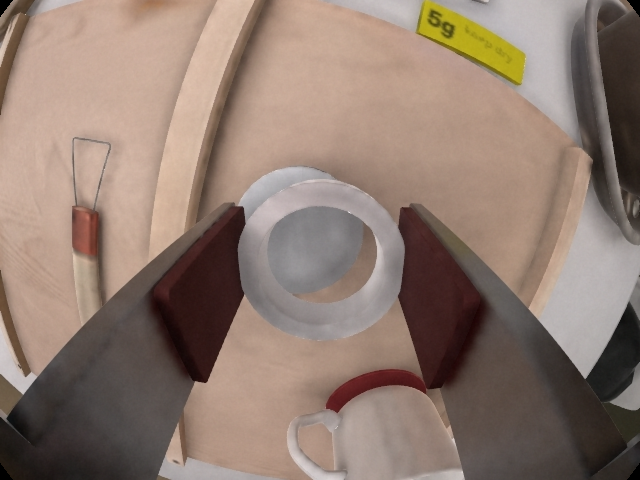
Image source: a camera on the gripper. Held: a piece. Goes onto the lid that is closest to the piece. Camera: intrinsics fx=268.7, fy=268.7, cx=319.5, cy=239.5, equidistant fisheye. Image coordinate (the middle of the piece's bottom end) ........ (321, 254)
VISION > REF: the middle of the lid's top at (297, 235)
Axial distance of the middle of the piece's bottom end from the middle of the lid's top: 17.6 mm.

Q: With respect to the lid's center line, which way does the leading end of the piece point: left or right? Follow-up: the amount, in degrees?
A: 4° right
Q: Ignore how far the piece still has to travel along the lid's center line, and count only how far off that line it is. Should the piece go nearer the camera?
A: Yes
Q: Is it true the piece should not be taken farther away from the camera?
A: Yes
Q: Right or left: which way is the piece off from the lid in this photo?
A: It's off to the right.
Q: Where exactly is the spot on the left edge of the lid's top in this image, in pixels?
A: (232, 236)
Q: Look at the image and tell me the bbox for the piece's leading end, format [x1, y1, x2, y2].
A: [249, 179, 395, 317]
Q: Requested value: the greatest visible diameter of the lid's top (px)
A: 132
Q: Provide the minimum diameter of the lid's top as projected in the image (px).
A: 126
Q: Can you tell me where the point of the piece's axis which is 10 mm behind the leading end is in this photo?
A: (321, 266)
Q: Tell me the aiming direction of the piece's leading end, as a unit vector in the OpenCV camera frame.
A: [0.03, -0.28, 0.96]
